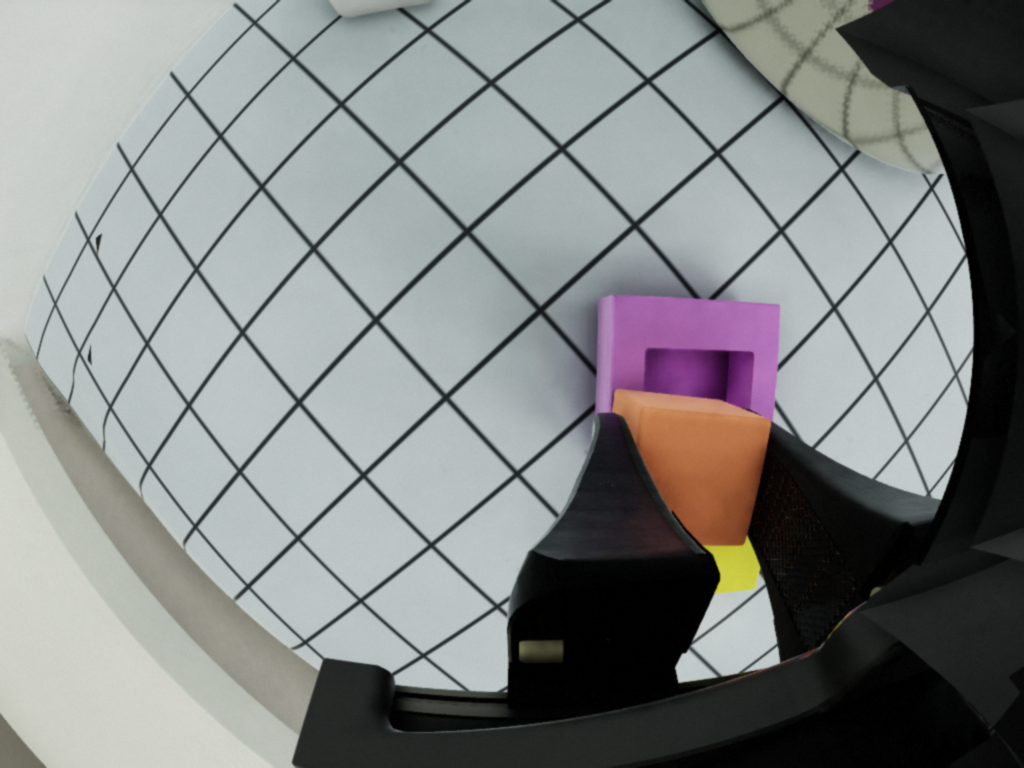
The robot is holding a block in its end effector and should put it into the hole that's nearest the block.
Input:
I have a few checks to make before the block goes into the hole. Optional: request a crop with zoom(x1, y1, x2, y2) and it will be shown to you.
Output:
zoom(520, 280, 860, 620)
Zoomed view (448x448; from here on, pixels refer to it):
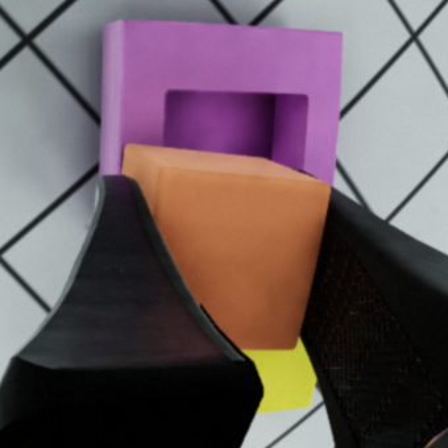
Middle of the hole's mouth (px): (235, 167)
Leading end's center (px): (186, 222)
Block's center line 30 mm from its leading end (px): (230, 261)
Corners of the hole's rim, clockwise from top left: (165, 89), (308, 94), (296, 238), (156, 241)
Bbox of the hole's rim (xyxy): [156, 89, 308, 241]
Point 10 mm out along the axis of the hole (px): (250, 176)
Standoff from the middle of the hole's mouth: 1.0 mm
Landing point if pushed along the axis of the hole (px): (185, 221)
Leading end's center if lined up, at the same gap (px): (237, 168)
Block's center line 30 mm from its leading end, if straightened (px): (227, 265)

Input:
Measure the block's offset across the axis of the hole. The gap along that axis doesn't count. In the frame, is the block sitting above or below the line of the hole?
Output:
Below

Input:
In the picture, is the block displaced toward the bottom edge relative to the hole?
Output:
Yes

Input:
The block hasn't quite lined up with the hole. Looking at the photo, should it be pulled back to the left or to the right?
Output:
It should be pulled back to the right.

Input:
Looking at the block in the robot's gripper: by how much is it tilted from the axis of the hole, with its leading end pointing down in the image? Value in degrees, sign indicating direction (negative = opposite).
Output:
1

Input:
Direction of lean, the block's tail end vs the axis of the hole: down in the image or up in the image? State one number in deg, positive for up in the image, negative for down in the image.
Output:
1

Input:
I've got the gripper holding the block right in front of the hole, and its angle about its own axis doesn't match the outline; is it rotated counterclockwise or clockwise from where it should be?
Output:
It's rotated 5° clockwise from where it should be.

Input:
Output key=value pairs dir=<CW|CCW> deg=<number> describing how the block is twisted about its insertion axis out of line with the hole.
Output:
dir=CW deg=5

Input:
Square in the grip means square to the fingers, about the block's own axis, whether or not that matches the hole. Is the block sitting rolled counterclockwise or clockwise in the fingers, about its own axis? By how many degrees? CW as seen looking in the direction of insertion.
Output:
Clockwise, 6°
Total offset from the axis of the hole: 17.0 mm
